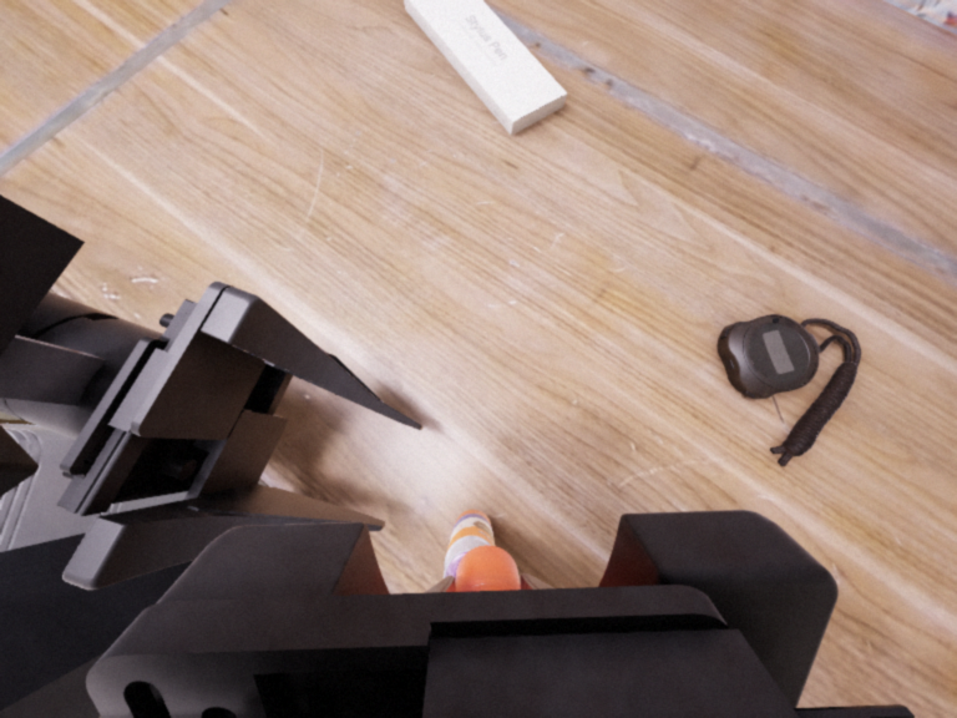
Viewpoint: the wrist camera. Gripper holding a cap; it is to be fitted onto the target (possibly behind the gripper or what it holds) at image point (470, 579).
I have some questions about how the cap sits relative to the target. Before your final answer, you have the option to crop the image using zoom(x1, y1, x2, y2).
zoom(420, 490, 570, 640)
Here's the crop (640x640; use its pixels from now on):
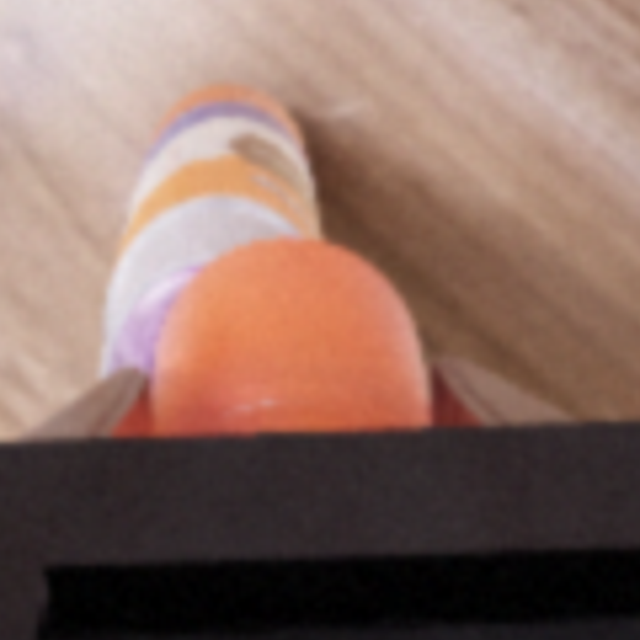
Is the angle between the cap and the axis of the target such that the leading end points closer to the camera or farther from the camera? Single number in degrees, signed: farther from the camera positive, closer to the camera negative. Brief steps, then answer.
Leading end at (287, 370)
10 mm back along its center line: (290, 433)
If it were straight, that would be at (290, 408)
The difference has a component of 26.2 px farther from the camera
At about 11.84 px/mm, that's 26.2 / 11.84 = 2.2 mm
Its tail end leans asin(2.2 / 10) = 13° that way, so its leading end points closer to the camera
So: -13
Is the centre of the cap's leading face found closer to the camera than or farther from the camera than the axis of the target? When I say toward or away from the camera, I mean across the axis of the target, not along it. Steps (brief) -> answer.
Leading end at (287, 370), target at (217, 383)
Gap along the axis ≈ 4.7 mm
Pushed straight on, it lands at (286, 353)
Its miss has a component of 28.2 px closer to the camera
Scale that way ≈ 10.71 px/mm
Offset = 28.2 / 10.71 = 2.6 mm
So: closer
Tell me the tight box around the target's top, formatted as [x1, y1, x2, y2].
[98, 253, 335, 518]
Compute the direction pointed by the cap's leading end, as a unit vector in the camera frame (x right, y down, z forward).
[0.00, 0.01, 1.00]
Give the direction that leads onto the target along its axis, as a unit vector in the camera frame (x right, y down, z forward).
[-0.01, 0.23, 0.97]
